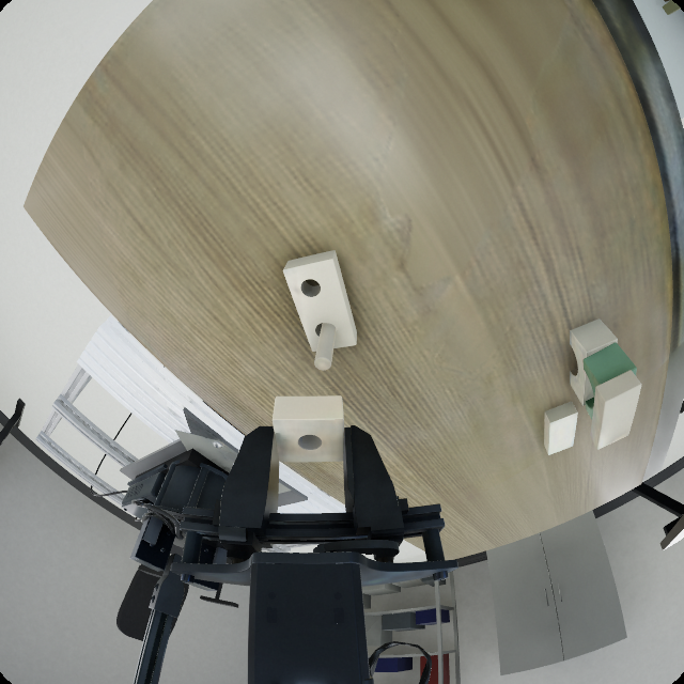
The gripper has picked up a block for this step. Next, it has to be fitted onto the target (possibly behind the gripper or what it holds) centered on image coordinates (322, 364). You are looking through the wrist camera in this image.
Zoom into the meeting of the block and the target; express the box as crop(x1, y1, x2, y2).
crop(230, 310, 390, 470)
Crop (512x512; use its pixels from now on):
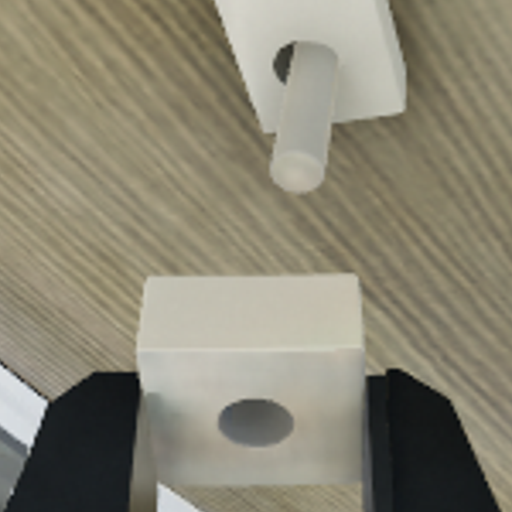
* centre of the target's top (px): (297, 174)
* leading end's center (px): (256, 346)
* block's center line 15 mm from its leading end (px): (254, 423)
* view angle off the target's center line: 40°
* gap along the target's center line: 33 mm
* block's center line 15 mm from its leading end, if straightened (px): (242, 427)
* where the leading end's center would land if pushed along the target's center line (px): (281, 198)
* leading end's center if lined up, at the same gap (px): (273, 322)

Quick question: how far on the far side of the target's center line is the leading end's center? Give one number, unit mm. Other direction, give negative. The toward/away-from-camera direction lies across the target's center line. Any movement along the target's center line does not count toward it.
6

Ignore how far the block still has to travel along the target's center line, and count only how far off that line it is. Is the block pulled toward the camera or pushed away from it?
pushed

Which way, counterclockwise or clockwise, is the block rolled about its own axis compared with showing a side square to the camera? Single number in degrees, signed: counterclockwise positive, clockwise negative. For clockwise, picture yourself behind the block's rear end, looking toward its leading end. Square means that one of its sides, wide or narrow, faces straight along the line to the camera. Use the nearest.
3

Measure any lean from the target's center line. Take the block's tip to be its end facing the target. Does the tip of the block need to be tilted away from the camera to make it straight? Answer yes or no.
no

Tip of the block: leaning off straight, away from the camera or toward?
Away

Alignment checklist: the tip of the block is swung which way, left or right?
left
